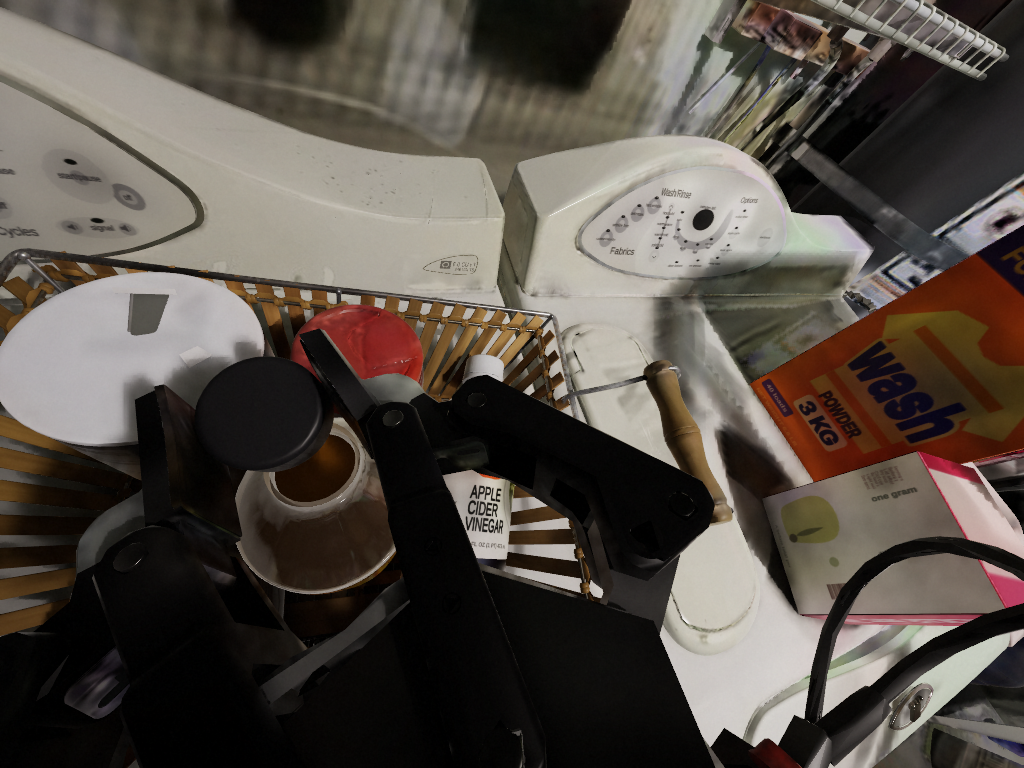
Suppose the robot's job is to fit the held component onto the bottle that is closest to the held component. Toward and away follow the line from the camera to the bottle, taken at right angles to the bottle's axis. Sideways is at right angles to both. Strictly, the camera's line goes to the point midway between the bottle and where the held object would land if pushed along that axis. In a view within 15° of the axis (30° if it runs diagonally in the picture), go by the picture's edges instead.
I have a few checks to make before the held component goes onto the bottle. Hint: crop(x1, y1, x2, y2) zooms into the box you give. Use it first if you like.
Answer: crop(150, 270, 470, 590)
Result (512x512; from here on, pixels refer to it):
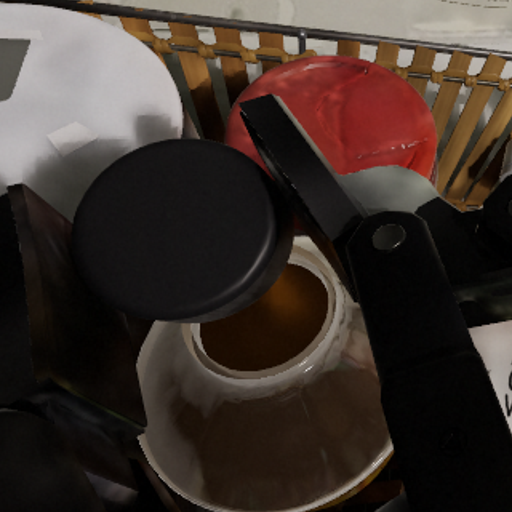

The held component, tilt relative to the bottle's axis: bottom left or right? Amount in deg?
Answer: 8 deg right

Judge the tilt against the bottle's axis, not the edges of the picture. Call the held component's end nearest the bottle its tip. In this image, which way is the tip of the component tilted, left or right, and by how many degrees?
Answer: Right, 8 degrees

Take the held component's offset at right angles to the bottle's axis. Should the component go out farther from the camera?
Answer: No

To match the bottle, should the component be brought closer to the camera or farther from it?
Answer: Closer

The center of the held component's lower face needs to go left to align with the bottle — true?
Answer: No

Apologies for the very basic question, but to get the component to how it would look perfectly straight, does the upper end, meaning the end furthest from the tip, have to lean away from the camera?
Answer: Yes

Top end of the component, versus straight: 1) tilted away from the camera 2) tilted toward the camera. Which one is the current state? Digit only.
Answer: 2

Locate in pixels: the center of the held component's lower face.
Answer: (204, 236)

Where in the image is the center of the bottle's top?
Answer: (261, 305)

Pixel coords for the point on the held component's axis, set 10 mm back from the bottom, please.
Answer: (186, 226)

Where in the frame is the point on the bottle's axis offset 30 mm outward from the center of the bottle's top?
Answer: (231, 241)

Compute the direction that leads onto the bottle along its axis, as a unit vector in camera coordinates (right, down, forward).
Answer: [-0.30, 0.48, 0.82]

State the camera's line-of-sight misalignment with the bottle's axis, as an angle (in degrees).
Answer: 20

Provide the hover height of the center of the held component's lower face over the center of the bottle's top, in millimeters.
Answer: 8

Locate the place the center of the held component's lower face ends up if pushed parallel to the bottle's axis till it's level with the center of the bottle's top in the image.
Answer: (213, 253)

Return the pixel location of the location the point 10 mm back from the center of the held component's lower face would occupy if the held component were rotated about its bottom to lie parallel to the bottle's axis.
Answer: (191, 212)

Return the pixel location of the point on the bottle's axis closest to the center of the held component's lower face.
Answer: (255, 292)
